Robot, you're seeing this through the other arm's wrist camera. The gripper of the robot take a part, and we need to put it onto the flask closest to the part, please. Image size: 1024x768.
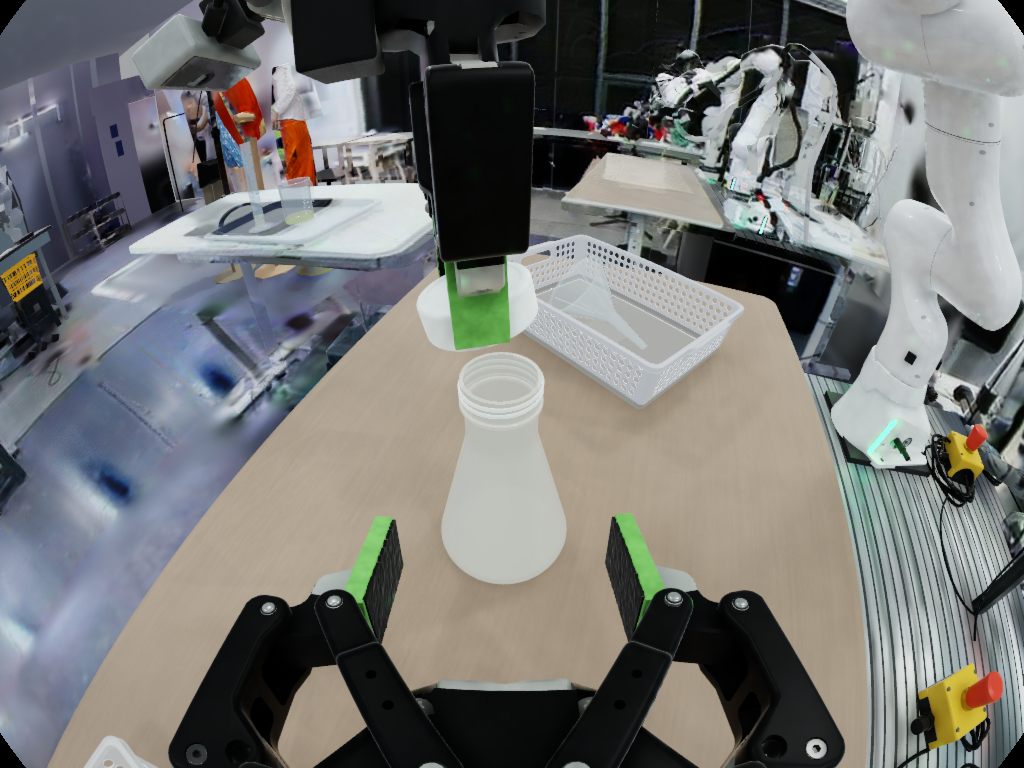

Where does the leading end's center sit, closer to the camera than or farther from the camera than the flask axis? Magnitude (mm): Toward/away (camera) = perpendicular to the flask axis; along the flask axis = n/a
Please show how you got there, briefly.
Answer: Leading end at (482, 319), flask at (501, 375)
Gap along the axis ≈ 39.5 mm
Pushed straight on, it lands at (485, 383)
Its miss has a component of 6.7 px closer to the camera
Scale that way ≈ 1.18 px/mm
Offset = 6.7 / 1.18 = 5.7 mm
Answer: 5.7 mm closer

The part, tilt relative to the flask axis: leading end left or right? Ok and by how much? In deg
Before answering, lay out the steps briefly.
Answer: Leading end at (482, 319)
10 mm back along its center line: (476, 301)
If it were straight, that would be at (481, 300)
The difference has a component of 4.7 px left
At about 2.16 px/mm, that's 4.7 / 2.16 = 2.2 mm
Its top leans asin(2.2 / 10) = 13° that way, so its leading end points right
Answer: 13° right

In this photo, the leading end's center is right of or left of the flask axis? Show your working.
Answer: Leading end at (482, 319), flask at (501, 375)
Gap along the axis ≈ 39.5 mm
Pushed straight on, it lands at (485, 383)
Its miss has a component of 16.1 px left
Scale that way ≈ 1.86 px/mm
Offset = 16.1 / 1.86 = 8.7 mm
Answer: left

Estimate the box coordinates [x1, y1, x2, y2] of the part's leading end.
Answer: [427, 291, 538, 352]

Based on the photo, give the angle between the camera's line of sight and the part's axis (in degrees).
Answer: 62

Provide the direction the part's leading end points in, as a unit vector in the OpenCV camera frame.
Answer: [0.22, 0.76, 0.61]

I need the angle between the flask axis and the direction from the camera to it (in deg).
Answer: 51
